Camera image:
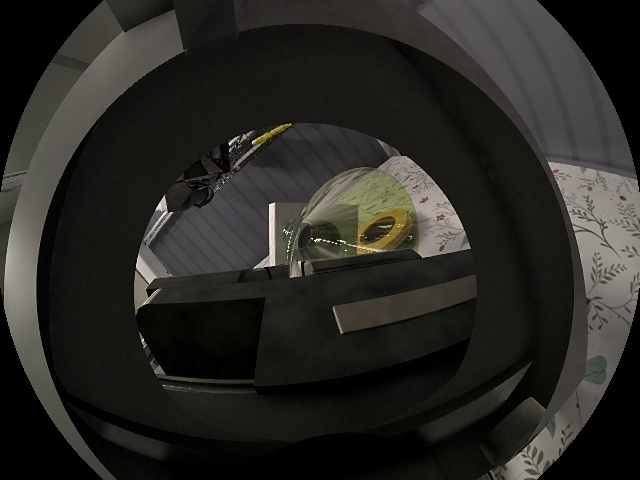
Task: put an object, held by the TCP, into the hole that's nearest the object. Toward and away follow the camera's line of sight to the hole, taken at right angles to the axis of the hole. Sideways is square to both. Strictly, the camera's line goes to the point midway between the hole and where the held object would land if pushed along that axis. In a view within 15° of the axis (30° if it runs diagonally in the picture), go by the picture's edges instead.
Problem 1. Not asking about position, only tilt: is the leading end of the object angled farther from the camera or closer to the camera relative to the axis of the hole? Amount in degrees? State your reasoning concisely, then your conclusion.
If it were straight, the object would be seen about 15° from end-on
It's seen about 29° from end-on
Its rear end leans 29 - 15 = 14° farther from the camera, so its leading end points closer to the camera
Final answer: Closer, 14 deg
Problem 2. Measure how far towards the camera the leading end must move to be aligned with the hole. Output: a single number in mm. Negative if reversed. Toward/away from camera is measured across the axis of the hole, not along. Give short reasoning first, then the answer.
Leading end at (298, 235), hole at (320, 242)
Gap along the axis ≈ 7.8 mm
Pushed straight in, it lands at (296, 234)
Its miss has a component of 25.3 px closer to the camera
Scale that way ≈ 1.1 px/mm
Offset = 25.3 / 1.1 = 23.0 mm
Final answer: -23.0
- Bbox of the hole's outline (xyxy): [298, 219, 341, 265]
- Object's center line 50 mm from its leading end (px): (335, 248)
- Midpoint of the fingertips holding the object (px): (293, 272)
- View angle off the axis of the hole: 21 deg
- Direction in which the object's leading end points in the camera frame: [-0.54, -0.18, 0.82]
